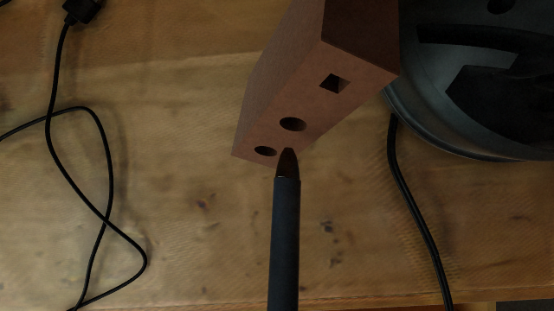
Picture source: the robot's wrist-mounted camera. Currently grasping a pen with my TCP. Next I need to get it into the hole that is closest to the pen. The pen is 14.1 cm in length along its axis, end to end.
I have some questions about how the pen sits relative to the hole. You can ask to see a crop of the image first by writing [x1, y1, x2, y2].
[210, 110, 370, 270]
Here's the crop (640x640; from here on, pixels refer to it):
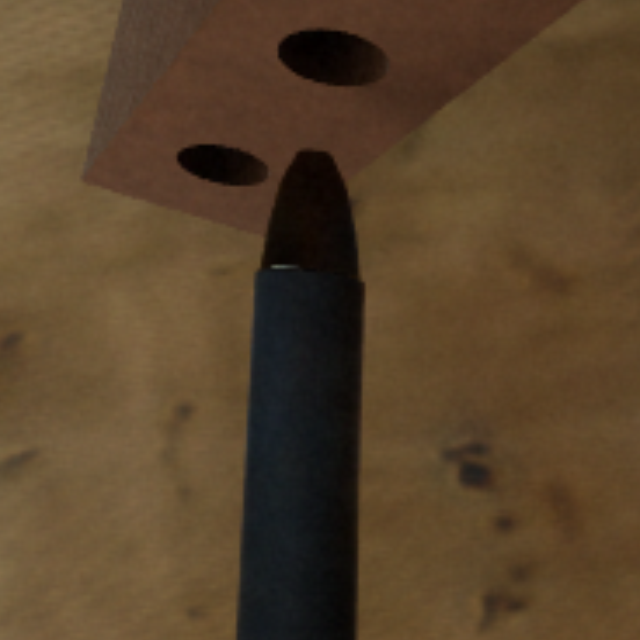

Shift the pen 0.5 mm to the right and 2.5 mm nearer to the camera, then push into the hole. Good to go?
Not yet. Swing the pen's back end 6° to the left and 7° nearer to the camera, pivoting on its leading end. Then make that move, and guide it straight in.
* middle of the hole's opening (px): (333, 58)
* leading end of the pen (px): (314, 151)
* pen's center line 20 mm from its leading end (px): (306, 360)
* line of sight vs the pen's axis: 70°

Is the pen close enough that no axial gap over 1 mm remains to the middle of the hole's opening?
no
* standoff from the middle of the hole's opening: 8.9 mm
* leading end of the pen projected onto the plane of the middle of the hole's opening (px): (325, 71)
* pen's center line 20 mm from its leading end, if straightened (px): (284, 351)
